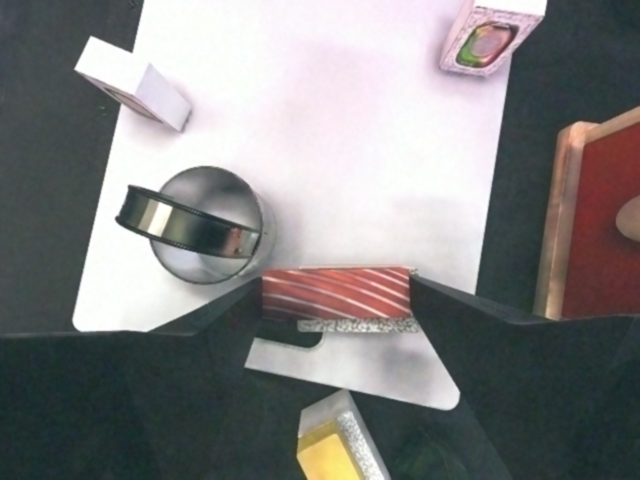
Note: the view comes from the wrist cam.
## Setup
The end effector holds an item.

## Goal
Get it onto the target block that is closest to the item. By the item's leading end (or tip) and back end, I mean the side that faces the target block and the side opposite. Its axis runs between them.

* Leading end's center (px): (334, 289)
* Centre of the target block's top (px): (357, 300)
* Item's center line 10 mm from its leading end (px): (337, 294)
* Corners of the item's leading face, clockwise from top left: (266, 268), (400, 266), (401, 310), (266, 314)
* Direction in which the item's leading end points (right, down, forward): [-0.05, 0.05, 1.00]
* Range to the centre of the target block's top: 12.3 cm
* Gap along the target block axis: 5.3 mm
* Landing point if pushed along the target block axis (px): (334, 288)

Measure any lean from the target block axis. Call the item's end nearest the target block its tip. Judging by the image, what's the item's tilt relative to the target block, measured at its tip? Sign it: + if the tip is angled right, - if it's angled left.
-4°

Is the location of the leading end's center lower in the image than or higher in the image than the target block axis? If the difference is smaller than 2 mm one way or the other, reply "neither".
Higher
